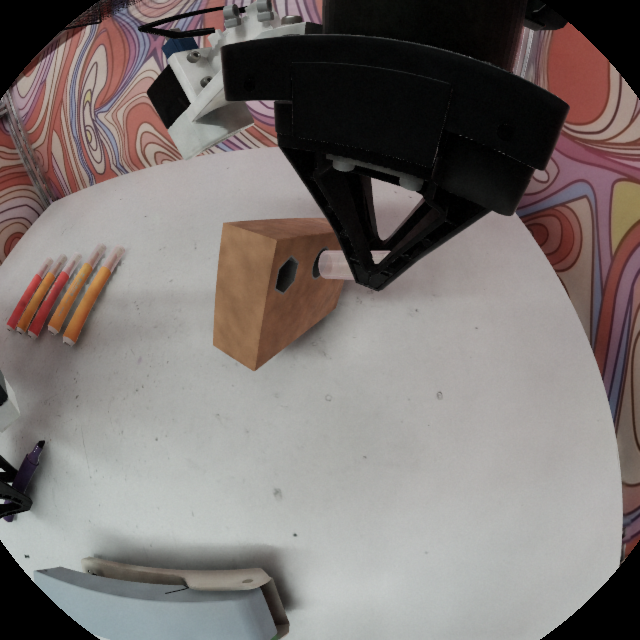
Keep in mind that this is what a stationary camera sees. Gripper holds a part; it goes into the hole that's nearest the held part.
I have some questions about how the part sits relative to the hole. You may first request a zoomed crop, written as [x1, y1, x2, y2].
[270, 210, 370, 310]
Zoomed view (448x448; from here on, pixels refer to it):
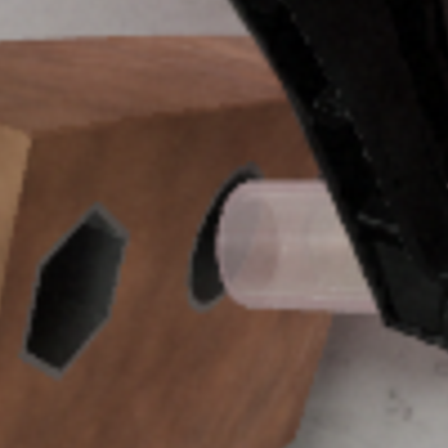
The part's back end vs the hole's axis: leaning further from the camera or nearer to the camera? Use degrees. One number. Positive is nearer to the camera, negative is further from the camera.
14
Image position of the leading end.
[251, 244]
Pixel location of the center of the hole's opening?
[227, 238]
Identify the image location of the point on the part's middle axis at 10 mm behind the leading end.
[324, 245]
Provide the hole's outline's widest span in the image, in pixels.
141 px
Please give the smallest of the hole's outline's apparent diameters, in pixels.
52 px
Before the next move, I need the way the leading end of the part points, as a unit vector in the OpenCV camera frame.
[-0.84, -0.12, 0.54]
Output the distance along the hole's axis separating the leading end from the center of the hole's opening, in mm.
3.1 mm
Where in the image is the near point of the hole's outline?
[201, 228]
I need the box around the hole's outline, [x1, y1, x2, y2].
[190, 171, 261, 303]
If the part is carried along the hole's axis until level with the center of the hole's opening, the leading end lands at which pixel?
[228, 235]
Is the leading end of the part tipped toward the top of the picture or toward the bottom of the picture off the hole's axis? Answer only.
Down
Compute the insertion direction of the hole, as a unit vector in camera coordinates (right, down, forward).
[-0.87, -0.41, 0.29]
